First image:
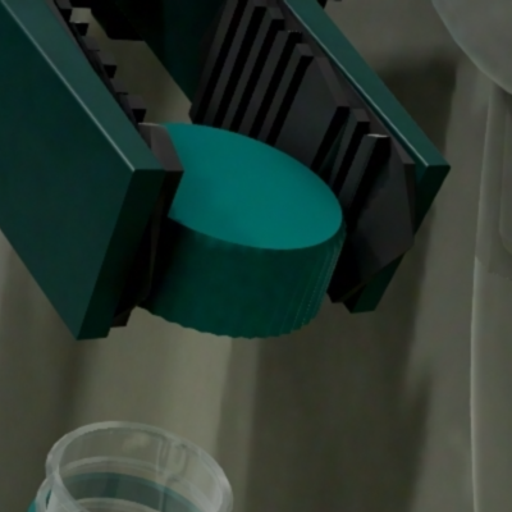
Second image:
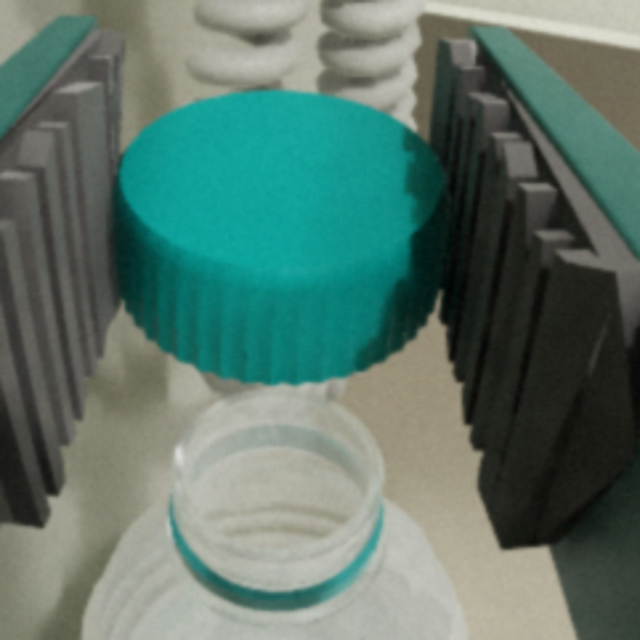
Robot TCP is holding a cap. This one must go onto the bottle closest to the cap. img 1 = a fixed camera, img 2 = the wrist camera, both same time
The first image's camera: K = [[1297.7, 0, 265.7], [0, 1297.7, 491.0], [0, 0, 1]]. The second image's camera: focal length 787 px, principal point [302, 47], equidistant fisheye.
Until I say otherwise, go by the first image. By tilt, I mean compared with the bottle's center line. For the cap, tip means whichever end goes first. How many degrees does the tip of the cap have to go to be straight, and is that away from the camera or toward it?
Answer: 3°, toward the camera
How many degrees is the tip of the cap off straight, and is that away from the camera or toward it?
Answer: 3°, away from the camera
